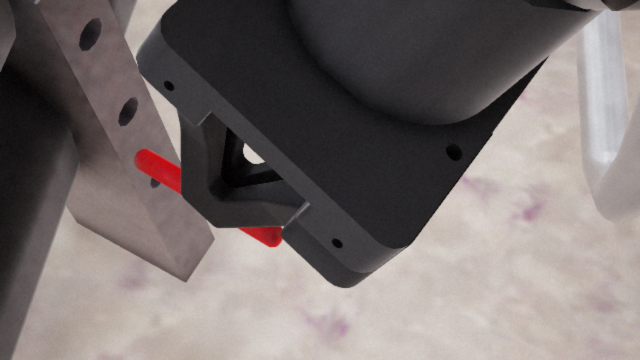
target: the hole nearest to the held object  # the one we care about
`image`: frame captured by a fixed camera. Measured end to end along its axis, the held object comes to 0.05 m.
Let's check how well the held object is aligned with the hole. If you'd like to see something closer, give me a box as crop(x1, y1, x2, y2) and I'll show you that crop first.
crop(70, 50, 230, 210)
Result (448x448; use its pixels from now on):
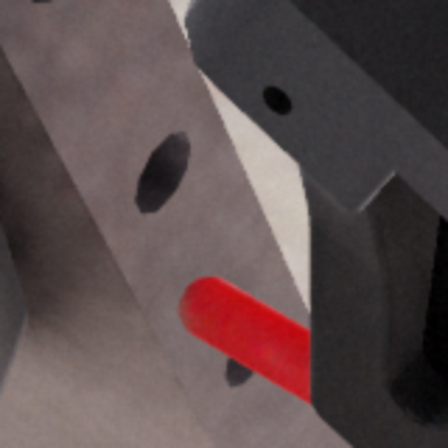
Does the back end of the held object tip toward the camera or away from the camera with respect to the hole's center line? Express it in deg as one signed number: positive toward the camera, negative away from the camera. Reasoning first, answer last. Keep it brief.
If it were straight, the held object would be seen about 65° from end-on
It's seen about 62° from end-on
Its back end leans 65 - 62 = 3° toward the camera, so its leading end points away from the camera
=> 3
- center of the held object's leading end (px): [189, 295]
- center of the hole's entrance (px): [163, 173]
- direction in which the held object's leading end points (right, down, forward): [-0.82, -0.46, 0.35]
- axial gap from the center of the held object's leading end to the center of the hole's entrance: 7.9 mm
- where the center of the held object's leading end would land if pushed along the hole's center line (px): [124, 262]
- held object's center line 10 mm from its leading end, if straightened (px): [271, 338]
